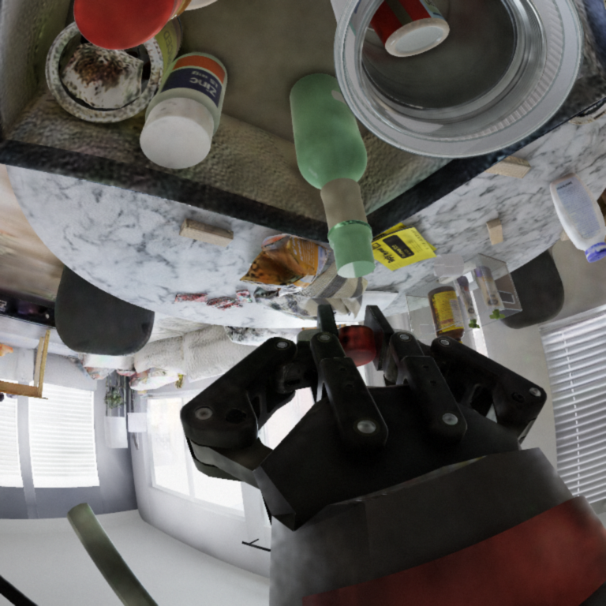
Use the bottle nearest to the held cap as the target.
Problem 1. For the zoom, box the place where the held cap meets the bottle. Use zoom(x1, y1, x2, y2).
zoom(240, 230, 410, 400)
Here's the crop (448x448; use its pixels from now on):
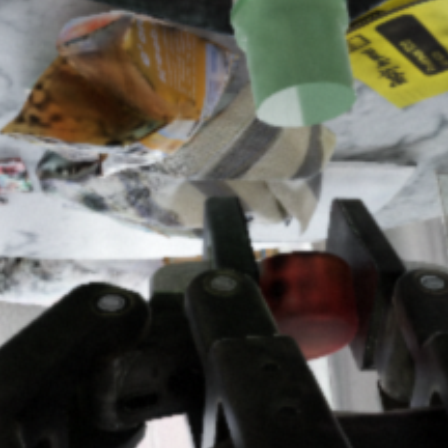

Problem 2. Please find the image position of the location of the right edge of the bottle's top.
(357, 97)

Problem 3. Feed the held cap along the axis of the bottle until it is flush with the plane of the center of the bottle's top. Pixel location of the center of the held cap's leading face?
(268, 120)

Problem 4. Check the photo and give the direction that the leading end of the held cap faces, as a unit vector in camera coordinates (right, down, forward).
[-0.03, -0.80, 0.60]

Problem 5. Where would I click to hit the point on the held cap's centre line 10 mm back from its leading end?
(298, 325)

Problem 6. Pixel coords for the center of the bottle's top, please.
(306, 106)

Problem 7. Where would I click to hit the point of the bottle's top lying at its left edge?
(256, 114)

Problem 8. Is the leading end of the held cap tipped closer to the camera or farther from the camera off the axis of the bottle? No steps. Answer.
farther

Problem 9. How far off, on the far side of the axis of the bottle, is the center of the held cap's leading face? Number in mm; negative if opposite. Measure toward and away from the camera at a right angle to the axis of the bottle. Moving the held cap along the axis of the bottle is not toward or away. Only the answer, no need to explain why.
3.9

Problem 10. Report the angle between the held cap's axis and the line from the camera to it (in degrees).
61 degrees

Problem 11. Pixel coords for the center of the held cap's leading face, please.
(292, 280)

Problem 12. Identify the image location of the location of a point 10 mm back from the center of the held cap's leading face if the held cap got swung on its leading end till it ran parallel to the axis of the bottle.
(299, 329)

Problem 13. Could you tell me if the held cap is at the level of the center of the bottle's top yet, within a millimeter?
no

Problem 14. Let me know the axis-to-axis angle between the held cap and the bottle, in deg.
17 degrees
